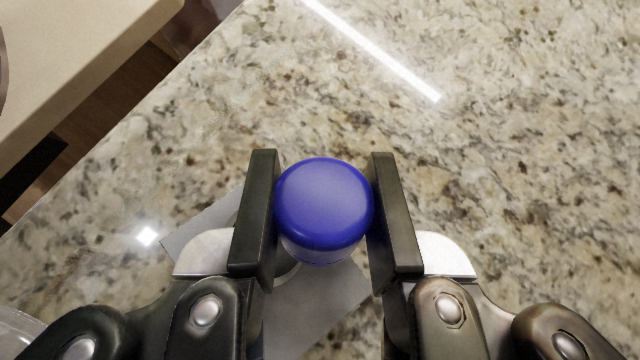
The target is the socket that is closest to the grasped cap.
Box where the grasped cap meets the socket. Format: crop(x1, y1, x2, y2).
crop(160, 20, 500, 360)
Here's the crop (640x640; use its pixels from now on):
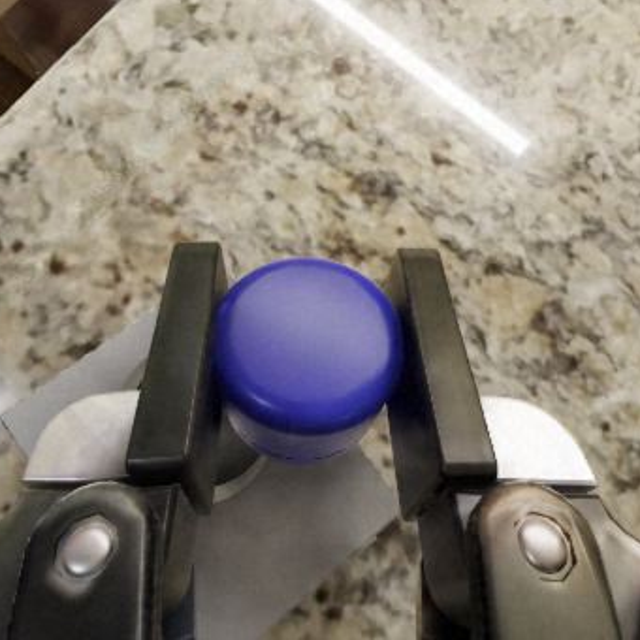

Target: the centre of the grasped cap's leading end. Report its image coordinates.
[301, 383]

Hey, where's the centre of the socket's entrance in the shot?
[195, 420]

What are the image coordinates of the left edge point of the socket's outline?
[111, 421]

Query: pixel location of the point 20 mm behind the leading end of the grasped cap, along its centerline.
[307, 334]

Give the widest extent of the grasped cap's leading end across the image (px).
157 px

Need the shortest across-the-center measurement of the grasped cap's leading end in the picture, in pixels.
148 px

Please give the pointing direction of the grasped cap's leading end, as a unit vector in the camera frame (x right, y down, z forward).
[-0.05, 0.54, 0.84]

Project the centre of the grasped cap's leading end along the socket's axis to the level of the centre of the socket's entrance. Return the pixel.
[297, 382]

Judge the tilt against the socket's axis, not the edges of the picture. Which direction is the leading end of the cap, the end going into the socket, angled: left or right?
right

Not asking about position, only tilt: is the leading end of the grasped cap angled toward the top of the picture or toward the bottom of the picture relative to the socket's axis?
Down

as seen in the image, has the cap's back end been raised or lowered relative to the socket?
it's been raised.

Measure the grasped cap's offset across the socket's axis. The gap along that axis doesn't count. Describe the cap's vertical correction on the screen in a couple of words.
Move it down

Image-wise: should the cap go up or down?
Down
